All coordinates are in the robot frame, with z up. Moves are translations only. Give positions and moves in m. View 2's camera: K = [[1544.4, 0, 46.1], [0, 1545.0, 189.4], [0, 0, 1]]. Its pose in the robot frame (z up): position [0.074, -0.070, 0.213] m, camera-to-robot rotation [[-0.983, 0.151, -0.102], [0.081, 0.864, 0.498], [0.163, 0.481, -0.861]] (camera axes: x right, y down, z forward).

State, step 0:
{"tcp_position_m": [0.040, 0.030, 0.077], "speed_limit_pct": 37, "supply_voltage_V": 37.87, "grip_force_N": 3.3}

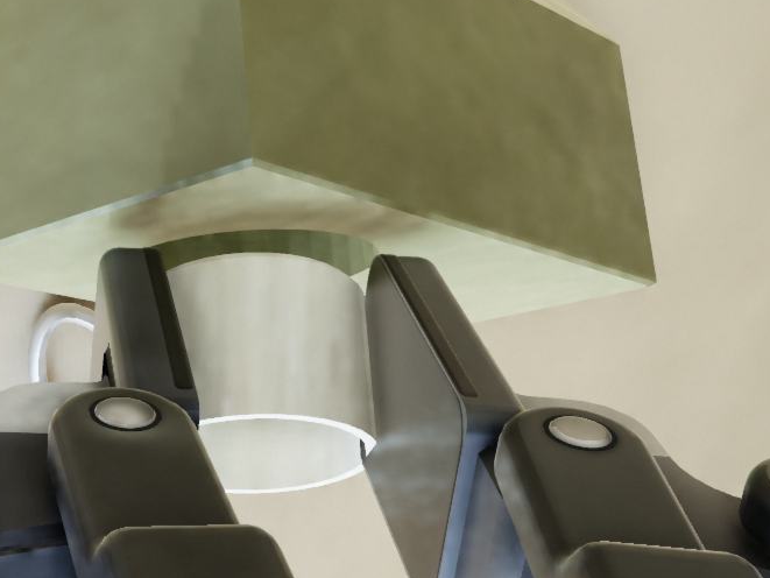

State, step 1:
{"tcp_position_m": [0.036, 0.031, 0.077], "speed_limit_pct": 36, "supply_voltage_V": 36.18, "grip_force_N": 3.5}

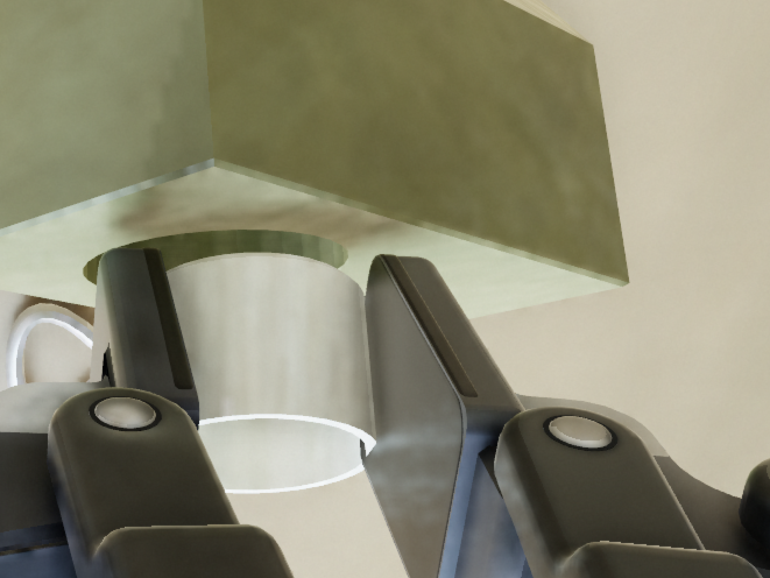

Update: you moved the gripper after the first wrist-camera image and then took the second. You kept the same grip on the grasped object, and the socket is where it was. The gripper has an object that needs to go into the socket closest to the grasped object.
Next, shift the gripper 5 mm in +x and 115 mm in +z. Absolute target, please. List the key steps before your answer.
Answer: Now at [0.036, 0.031, 0.077]
Move by [0.005, 0.000, 0.115]
x: 0.036 + 0.005 = 0.041
y: 0.031 + 0.000 = 0.031
z: 0.077 + 0.115 = 0.192
Answer: [0.041, 0.031, 0.192]
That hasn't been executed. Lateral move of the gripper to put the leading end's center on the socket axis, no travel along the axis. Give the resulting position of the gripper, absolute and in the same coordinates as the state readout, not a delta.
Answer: [0.038, 0.038, 0.070]
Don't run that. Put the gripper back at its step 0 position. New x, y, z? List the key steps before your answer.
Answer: Now at [0.036, 0.031, 0.077]
Move by [0.004, -0.001, 0.000]
x: 0.036 + 0.004 = 0.040
y: 0.031 - 0.001 = 0.030
z: 0.077 + 0.000 = 0.077
Answer: [0.040, 0.030, 0.077]
